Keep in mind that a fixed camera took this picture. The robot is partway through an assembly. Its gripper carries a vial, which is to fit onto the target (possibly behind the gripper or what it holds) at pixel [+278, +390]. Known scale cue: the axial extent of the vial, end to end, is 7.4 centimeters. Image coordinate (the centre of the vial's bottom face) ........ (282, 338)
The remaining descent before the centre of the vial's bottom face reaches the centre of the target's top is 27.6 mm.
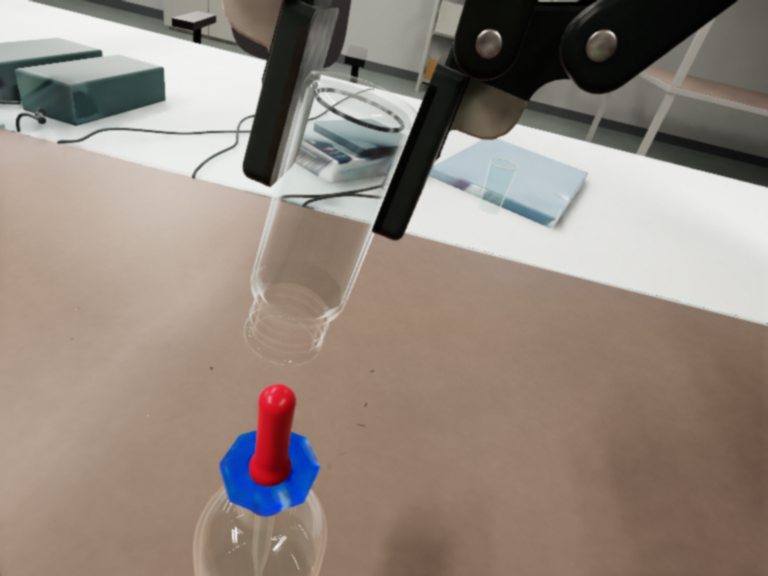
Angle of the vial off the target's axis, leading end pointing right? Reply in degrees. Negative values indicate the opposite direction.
-9
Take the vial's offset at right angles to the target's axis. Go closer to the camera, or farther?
Farther.
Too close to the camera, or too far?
Too close.
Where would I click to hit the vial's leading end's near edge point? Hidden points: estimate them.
(279, 366)
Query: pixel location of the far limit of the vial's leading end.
(285, 313)
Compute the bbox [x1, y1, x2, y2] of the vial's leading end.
[242, 312, 320, 367]
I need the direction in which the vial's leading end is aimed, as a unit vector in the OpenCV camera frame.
[-0.35, 0.78, 0.52]
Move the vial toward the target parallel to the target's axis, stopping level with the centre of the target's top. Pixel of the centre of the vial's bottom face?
(276, 401)
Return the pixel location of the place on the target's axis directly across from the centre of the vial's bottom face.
(285, 328)
